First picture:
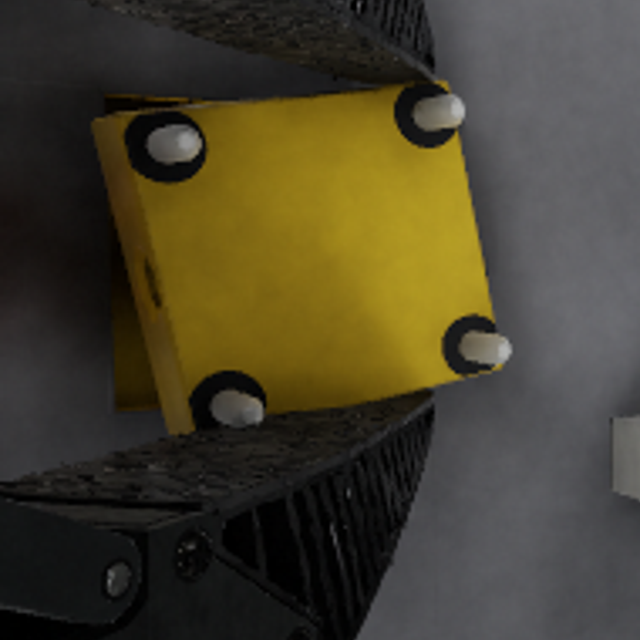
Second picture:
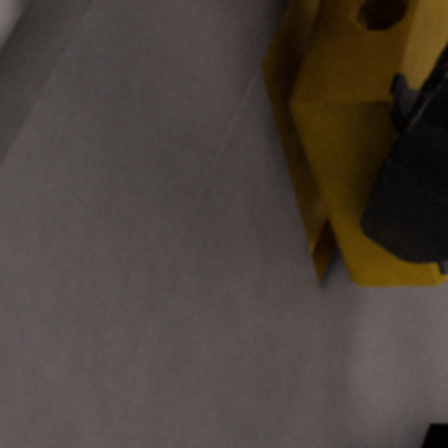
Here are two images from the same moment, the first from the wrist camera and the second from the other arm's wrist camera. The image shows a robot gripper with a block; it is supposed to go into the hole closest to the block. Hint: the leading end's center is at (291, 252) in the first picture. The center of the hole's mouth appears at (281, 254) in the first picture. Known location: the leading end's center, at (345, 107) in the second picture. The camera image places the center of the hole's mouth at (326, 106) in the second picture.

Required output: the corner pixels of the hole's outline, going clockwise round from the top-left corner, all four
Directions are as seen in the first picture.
(100, 88), (427, 112), (432, 393), (112, 417)

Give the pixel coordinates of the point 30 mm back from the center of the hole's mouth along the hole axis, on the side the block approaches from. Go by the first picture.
(343, 257)

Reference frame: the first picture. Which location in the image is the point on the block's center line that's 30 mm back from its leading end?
(358, 255)

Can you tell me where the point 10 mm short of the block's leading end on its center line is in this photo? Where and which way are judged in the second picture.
(397, 105)

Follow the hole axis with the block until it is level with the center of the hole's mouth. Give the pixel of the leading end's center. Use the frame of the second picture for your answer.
(328, 107)

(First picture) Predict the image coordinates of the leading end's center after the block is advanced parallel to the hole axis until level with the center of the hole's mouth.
(285, 252)

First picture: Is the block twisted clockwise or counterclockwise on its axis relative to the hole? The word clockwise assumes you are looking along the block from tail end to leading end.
Counterclockwise

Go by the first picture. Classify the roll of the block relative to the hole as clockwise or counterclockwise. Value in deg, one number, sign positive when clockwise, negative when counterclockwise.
-11

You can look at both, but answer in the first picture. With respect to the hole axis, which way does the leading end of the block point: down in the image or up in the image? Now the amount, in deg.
0 degrees

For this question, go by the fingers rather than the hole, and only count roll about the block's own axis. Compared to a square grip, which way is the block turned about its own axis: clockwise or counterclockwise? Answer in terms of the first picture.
Counterclockwise
